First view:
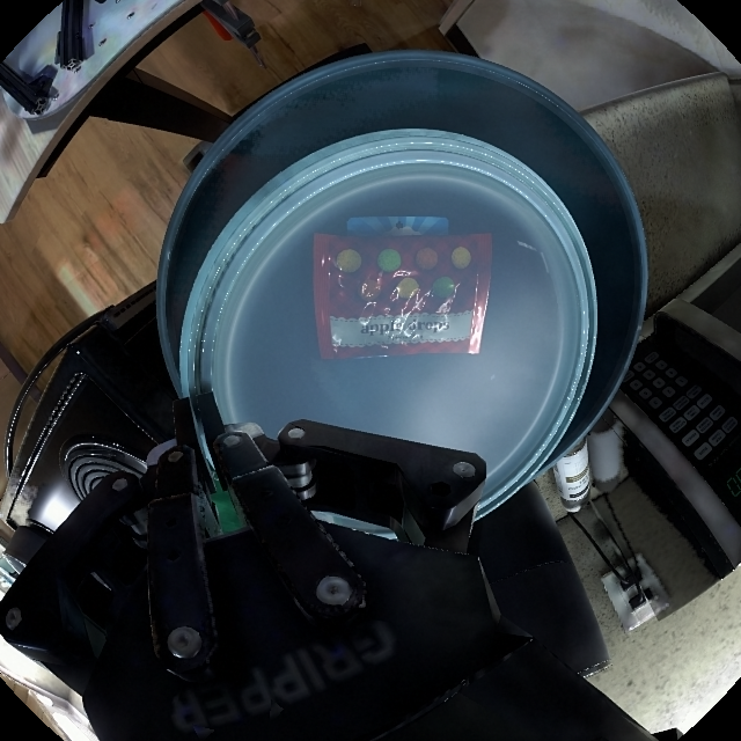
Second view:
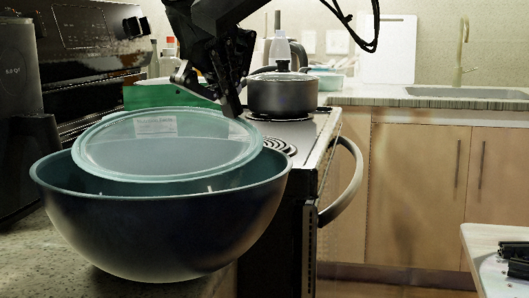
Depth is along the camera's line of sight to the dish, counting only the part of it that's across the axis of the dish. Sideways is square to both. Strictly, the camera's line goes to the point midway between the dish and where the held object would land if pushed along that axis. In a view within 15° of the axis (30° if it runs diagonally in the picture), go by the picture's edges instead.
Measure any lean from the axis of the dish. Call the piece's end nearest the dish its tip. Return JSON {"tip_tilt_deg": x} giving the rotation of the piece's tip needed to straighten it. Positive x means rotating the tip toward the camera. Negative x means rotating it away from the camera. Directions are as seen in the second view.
{"tip_tilt_deg": 12}
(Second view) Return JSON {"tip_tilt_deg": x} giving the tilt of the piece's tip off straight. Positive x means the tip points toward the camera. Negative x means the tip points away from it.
{"tip_tilt_deg": -12}
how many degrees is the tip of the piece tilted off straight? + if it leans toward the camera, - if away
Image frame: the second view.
-12°
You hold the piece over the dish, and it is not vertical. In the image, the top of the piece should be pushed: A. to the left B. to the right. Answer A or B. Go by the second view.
B
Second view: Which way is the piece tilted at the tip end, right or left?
Right
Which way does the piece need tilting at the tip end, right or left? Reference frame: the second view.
Left
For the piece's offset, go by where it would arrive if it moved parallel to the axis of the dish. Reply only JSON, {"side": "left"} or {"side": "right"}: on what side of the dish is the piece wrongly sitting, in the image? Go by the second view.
{"side": "right"}
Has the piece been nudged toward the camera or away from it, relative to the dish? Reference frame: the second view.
Away from it
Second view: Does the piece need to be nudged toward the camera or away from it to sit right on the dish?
Toward it
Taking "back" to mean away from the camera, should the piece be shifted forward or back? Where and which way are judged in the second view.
forward
